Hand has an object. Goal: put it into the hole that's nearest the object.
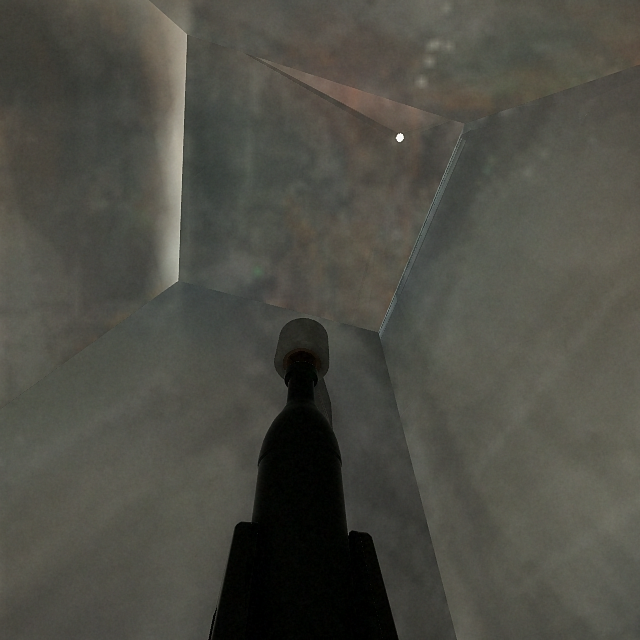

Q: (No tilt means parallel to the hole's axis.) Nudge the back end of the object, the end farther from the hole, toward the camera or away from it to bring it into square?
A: Toward the camera

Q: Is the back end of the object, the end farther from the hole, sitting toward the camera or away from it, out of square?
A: Away from it

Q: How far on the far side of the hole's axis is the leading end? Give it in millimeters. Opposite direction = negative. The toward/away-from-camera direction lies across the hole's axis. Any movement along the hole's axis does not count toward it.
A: -6.5

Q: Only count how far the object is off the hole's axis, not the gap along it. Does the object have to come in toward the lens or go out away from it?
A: out

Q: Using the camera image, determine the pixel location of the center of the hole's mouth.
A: (301, 364)

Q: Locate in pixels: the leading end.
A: (301, 372)

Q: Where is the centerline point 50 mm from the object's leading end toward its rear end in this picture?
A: (299, 466)

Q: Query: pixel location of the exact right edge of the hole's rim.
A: (317, 365)

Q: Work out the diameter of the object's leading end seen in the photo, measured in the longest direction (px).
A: 33 px

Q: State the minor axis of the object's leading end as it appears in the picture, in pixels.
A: 24 px

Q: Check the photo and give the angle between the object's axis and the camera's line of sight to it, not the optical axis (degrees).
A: 44.8°

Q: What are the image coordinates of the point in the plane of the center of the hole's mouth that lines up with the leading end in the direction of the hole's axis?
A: (302, 354)
